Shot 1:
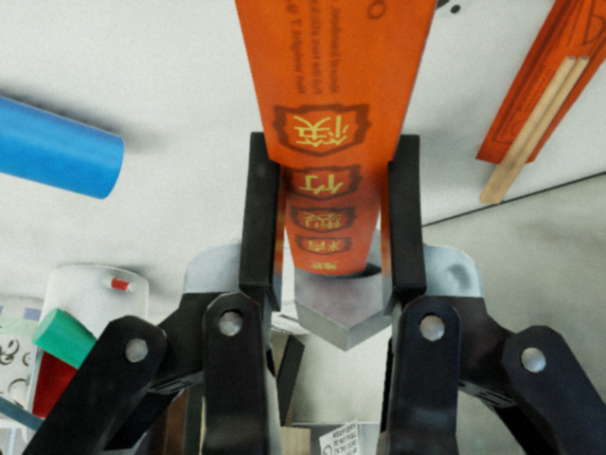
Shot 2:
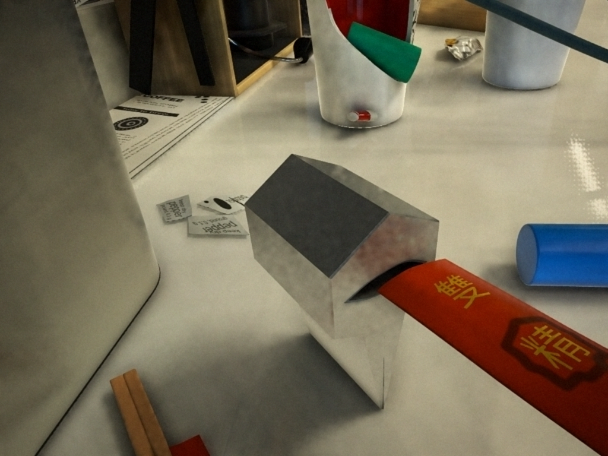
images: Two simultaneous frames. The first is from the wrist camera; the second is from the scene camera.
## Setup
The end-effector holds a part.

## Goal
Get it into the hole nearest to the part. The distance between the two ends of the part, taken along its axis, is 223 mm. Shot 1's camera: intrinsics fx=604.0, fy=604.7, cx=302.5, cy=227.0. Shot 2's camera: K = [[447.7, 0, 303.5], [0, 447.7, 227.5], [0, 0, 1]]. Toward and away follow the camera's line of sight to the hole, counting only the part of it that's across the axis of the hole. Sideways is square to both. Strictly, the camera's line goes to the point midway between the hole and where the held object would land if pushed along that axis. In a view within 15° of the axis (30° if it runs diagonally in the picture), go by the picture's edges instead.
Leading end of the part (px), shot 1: [329, 268]
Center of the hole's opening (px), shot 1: [347, 269]
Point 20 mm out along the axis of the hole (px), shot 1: [349, 252]
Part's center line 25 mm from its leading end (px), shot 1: [329, 251]
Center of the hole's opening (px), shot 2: [387, 280]
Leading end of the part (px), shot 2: [411, 273]
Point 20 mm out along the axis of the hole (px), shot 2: [440, 319]
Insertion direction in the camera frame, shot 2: [-0.55, -0.44, 0.71]
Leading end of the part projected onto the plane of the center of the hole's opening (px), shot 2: [405, 269]
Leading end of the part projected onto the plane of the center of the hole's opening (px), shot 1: [329, 270]

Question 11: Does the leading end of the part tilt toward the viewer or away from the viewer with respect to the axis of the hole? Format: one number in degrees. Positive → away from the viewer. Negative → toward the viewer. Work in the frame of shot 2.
3

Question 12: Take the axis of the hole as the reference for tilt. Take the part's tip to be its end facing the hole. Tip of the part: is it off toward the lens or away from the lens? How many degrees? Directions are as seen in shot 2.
Away from the lens, 3°

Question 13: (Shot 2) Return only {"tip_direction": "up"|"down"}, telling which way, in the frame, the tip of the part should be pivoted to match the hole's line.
{"tip_direction": "up"}

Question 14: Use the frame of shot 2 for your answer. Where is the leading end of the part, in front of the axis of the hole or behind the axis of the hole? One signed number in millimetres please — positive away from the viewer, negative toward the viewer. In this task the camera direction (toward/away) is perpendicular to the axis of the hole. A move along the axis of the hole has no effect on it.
4

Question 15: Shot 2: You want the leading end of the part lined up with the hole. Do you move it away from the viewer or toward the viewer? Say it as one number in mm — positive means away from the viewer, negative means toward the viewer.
-4

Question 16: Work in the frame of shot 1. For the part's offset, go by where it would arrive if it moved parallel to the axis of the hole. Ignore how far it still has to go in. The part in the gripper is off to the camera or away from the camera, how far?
To the camera, 1 mm.

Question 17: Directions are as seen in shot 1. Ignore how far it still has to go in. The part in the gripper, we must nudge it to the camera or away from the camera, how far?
Away from the camera, 1 mm.

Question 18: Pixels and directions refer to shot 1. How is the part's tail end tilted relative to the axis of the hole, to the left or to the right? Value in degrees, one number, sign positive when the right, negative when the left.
1
